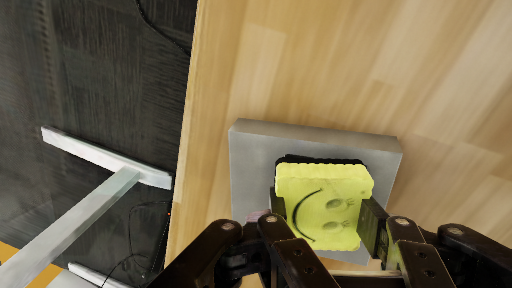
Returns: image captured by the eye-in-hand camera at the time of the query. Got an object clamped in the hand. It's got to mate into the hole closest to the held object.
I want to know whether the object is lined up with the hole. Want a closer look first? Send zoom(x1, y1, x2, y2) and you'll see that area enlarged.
zoom(200, 90, 380, 270)
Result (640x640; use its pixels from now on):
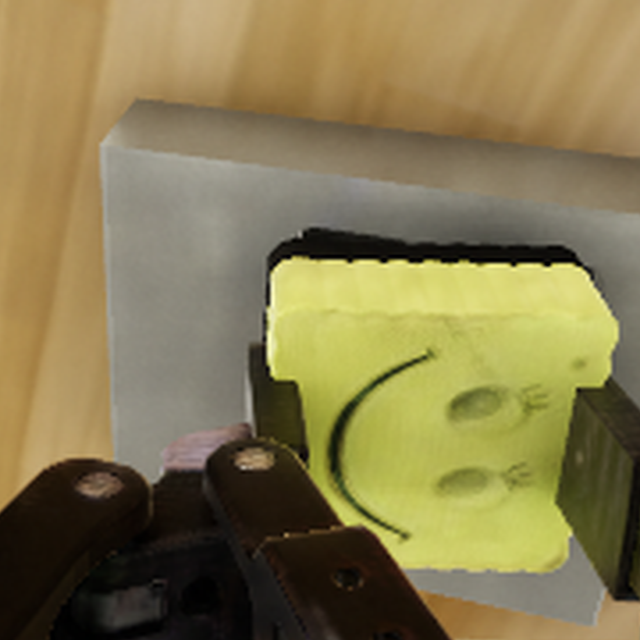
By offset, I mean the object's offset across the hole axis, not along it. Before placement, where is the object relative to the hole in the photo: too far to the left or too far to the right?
It's too far to the left.
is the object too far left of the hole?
yes
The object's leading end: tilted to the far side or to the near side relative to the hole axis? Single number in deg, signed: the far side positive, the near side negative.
3.4
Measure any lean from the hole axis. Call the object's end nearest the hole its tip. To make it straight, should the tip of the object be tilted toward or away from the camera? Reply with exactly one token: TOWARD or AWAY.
TOWARD
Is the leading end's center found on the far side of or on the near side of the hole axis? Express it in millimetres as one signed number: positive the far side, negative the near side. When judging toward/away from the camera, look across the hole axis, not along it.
-9
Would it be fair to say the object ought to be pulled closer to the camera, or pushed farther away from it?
pushed
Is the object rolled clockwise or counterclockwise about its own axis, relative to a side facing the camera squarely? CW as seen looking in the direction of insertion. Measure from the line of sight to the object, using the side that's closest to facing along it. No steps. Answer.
Clockwise
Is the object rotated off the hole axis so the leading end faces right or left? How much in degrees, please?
Left, 13.1°
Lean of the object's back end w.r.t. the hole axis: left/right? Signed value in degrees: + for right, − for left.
13.1
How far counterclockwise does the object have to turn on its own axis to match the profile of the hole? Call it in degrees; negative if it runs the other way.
-0.4
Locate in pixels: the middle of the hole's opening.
(426, 369)
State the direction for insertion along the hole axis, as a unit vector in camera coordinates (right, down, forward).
[0.25, -0.47, 0.84]
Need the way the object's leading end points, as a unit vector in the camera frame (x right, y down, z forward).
[0.03, -0.43, 0.90]
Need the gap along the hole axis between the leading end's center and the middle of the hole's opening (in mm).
13 mm
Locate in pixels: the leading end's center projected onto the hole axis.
(421, 416)
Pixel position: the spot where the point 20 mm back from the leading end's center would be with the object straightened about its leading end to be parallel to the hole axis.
(398, 451)
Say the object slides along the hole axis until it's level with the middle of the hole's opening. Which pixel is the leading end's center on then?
(413, 326)
